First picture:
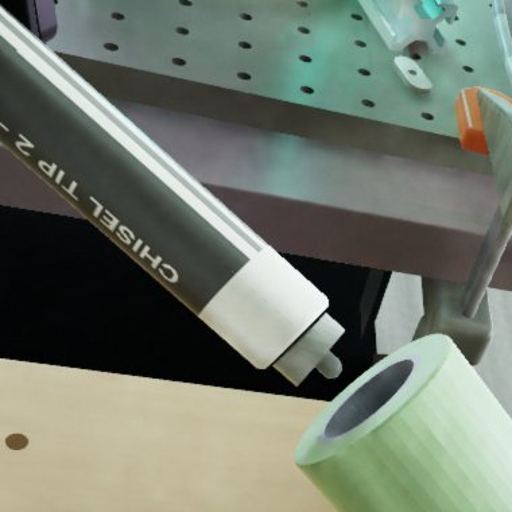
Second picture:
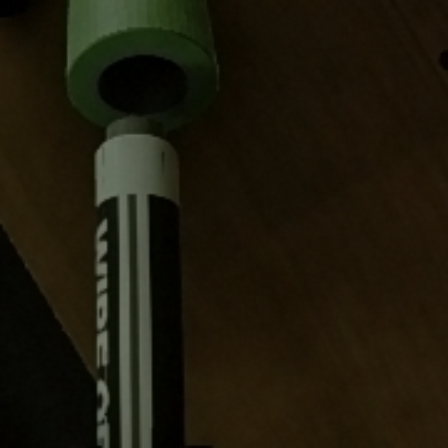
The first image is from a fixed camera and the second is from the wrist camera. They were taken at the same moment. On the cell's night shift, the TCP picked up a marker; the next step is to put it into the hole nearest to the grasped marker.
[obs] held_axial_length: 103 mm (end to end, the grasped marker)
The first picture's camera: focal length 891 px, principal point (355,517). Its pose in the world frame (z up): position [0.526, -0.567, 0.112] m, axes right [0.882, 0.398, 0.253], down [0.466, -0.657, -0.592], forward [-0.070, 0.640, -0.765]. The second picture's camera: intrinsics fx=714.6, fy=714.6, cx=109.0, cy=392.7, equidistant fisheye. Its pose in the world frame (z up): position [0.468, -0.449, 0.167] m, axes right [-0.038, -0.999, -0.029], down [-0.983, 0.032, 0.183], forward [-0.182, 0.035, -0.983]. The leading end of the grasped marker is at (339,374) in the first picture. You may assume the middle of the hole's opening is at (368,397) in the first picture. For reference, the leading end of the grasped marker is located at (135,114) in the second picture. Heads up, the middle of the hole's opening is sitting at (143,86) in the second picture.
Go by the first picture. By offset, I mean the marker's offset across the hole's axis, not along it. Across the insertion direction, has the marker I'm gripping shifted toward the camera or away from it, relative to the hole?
It has shifted away from the camera.

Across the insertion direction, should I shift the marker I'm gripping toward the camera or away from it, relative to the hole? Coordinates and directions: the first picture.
I should shift it toward the camera.

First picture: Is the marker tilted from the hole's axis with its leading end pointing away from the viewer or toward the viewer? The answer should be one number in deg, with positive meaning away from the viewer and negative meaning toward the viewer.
-9

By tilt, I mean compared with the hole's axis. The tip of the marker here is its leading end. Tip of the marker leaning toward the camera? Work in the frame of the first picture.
Yes

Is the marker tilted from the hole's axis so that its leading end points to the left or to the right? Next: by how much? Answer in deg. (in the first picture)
right, 9°

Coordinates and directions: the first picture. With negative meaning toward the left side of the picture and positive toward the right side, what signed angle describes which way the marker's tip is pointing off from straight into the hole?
+9°
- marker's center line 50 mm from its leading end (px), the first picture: (114,172)
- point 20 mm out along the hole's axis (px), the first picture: (294,307)
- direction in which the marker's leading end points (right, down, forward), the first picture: [0.74, 0.65, 0.17]
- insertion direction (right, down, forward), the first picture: [0.62, 0.71, 0.34]
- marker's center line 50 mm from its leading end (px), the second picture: (139,330)
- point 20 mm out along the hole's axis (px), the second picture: (147,152)
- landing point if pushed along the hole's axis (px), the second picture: (134,97)
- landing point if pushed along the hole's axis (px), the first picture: (358,398)

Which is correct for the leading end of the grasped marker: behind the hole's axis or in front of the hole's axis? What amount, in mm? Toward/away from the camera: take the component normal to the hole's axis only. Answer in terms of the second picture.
behind, 3.6 mm
